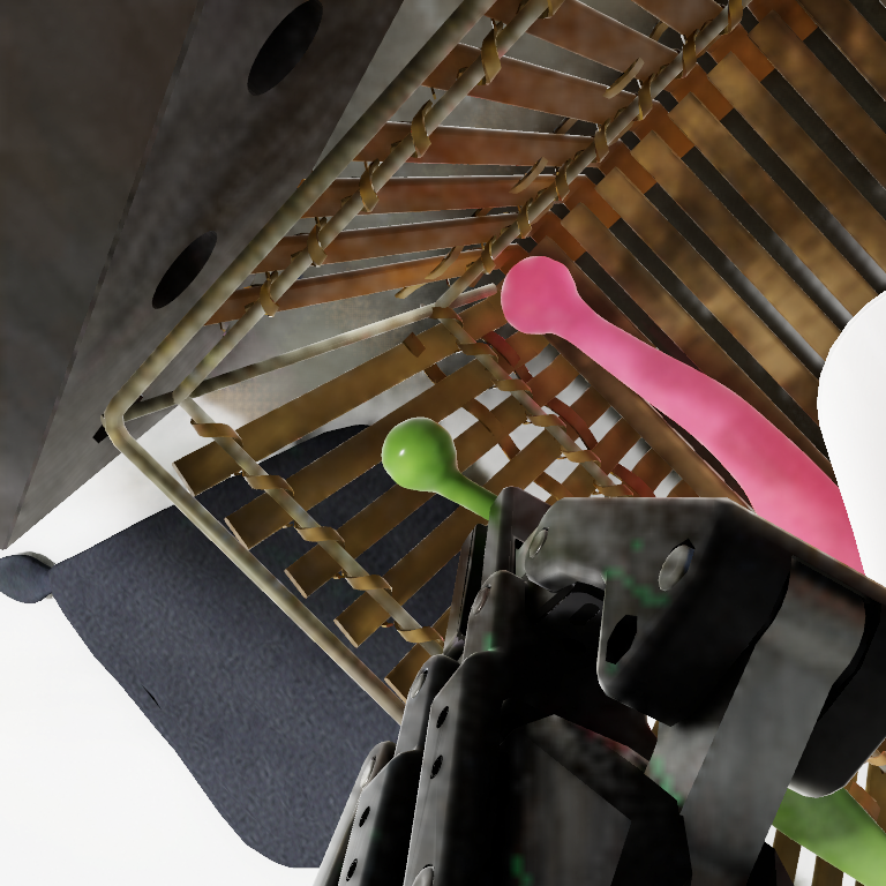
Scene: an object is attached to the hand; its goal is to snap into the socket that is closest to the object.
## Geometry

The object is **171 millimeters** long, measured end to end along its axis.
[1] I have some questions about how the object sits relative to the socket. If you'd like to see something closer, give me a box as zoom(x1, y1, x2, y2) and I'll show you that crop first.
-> zoom(80, 110, 620, 650)
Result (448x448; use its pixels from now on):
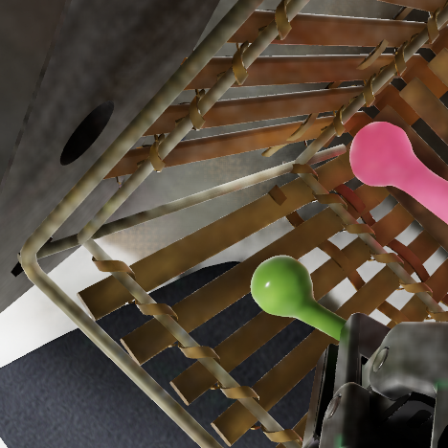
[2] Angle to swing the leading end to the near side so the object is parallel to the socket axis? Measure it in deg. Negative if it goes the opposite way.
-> -2.7
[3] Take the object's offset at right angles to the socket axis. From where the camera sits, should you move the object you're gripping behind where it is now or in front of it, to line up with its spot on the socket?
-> Behind
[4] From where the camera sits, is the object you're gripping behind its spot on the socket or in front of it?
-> In front
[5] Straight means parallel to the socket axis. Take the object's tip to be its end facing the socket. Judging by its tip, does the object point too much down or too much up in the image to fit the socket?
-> up
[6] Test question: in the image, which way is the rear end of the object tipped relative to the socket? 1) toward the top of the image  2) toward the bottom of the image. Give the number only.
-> 2
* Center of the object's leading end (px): (259, 265)
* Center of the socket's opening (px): (87, 133)
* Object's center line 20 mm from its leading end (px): (317, 319)
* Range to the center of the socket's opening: 21.0 cm
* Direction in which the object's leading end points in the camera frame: [-0.73, -0.67, -0.09]
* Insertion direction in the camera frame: [-0.76, -0.65, -0.04]
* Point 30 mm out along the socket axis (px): (178, 211)
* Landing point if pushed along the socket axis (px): (91, 121)
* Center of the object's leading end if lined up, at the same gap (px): (251, 274)
